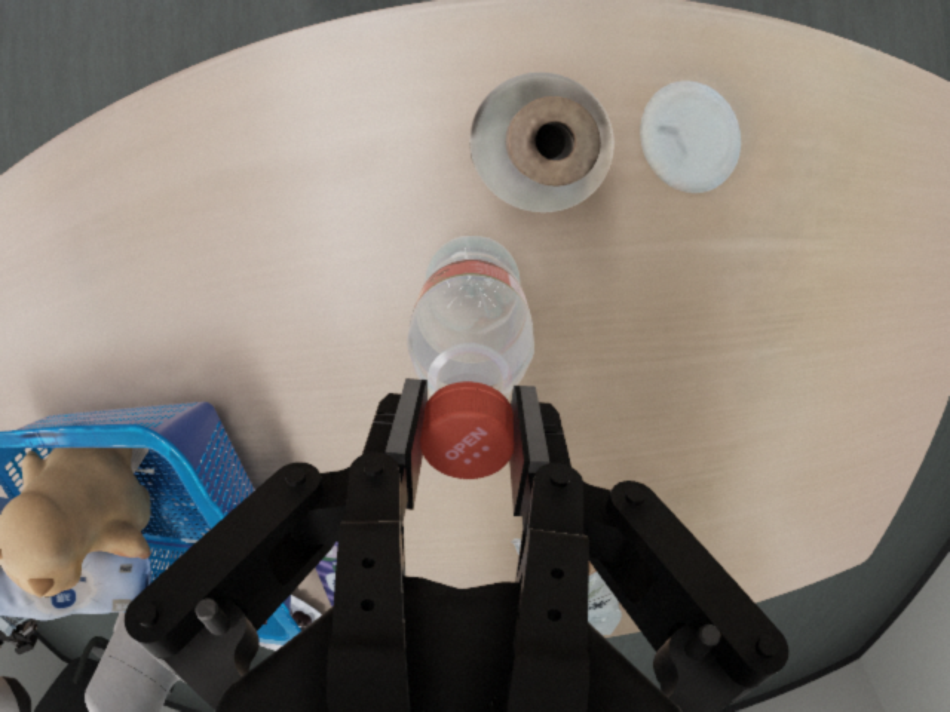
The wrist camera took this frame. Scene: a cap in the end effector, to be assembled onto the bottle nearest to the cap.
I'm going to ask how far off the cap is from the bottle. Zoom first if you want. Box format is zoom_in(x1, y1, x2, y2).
zoom_in(360, 260, 570, 470)
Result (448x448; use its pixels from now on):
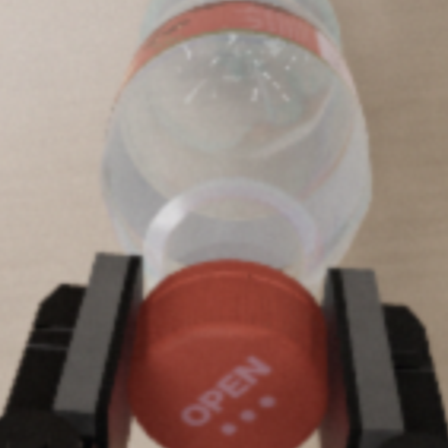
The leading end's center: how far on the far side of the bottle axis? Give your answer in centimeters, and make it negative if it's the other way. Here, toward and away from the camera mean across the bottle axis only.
-0.19
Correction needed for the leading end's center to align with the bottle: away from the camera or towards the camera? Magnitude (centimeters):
Away, 0.19 cm
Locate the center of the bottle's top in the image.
(233, 263)
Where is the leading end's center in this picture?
(230, 336)
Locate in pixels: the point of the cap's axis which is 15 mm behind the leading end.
(227, 405)
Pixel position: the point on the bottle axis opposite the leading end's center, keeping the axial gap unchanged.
(231, 346)
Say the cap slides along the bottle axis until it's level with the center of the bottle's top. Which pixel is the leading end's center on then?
(233, 254)
